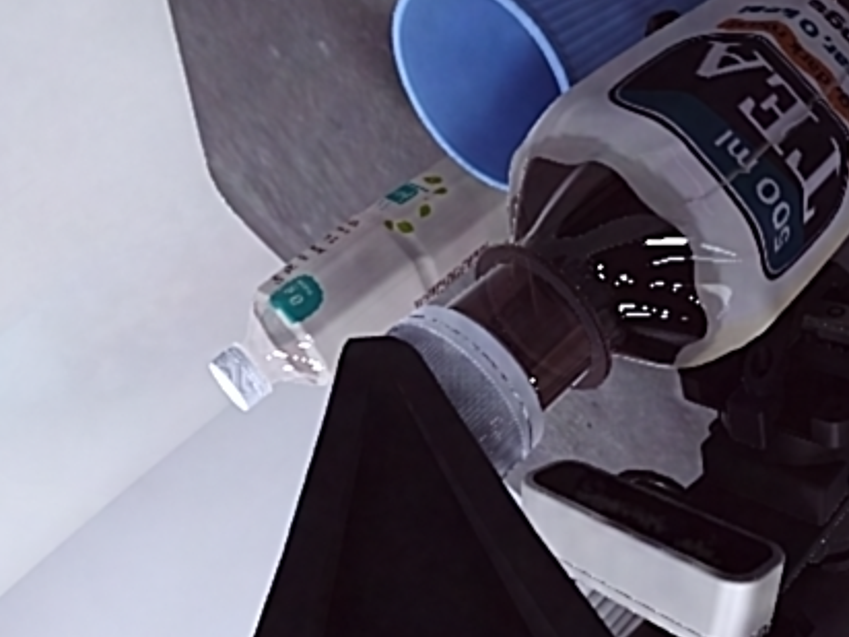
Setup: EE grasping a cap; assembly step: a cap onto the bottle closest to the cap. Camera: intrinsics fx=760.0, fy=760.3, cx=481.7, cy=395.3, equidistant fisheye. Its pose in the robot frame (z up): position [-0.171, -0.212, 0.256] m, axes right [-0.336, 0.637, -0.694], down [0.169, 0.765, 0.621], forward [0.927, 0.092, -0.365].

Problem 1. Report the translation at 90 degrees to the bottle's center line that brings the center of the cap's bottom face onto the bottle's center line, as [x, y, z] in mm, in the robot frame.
[-0.1, -0.1, 0.0]

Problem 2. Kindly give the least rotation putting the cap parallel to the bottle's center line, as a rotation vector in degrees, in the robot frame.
[1, 4, 0]

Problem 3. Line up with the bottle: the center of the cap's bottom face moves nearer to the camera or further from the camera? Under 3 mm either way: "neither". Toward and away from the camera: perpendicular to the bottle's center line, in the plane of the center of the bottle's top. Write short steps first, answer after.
Leading end at [474, 378], bottle at [485, 367]
Gap along the axis ≈ 2.9 mm
Pushed straight on, it lands at [486, 368]
Its miss has a component of 0.3 px further from the camera
Scale that way ≈ 2.33 px/mm
Offset = 0.3 / 2.33 = 0.1 mm
=> neither

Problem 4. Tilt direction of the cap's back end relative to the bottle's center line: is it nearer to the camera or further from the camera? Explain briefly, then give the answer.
Leading end at [474, 378]
10 mm back along its center line: [432, 416]
If it were straight, that would be at [430, 416]
The difference has a component of 1.4 px nearer to the camera
At about 1.86 px/mm, that's 1.4 / 1.86 = 0.8 mm
Its back end leans asin(0.8 / 10) = 5° that way, so its leading end points further from the camera
=> Nearer
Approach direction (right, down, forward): [0.69, -0.62, 0.36]
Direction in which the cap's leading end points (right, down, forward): [0.66, -0.62, 0.43]
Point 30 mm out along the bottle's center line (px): [352, 485]
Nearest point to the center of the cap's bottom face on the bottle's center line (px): [473, 378]
